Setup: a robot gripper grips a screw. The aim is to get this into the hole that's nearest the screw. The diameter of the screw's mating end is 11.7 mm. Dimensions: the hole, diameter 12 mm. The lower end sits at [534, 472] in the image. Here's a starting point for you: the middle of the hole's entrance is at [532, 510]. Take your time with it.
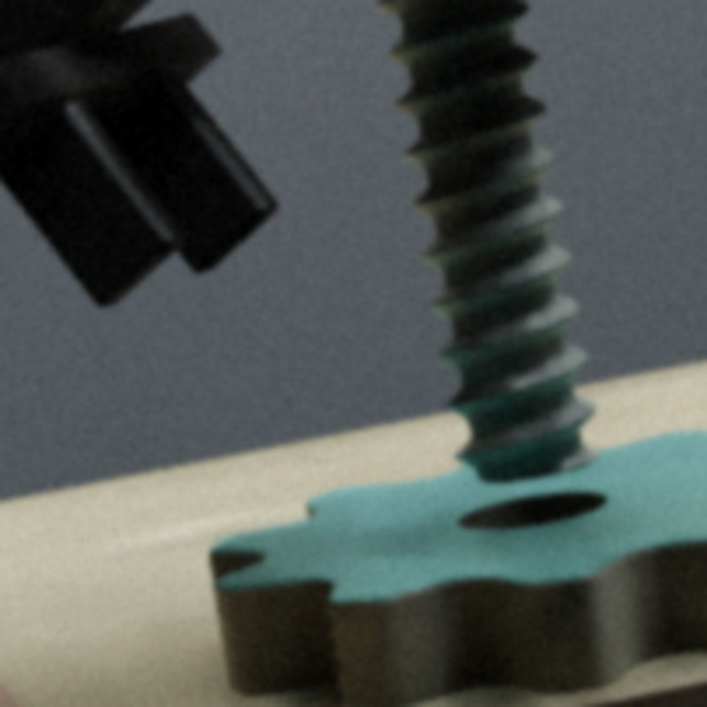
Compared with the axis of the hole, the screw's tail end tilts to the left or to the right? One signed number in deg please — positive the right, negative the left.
-0.5
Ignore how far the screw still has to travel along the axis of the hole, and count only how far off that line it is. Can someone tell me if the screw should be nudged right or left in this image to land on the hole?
It should be nudged left.
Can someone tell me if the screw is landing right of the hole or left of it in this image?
It's landing right of it.
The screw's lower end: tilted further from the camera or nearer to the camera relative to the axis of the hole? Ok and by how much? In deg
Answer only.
nearer, 4.4 degrees
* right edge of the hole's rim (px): [607, 498]
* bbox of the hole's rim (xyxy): [458, 491, 606, 529]
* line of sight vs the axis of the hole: 78.4 degrees
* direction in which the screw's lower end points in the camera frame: [0.17, 0.98, 0.09]
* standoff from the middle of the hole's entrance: 3 mm
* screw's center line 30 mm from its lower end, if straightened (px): [476, 100]
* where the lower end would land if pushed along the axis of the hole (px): [541, 513]
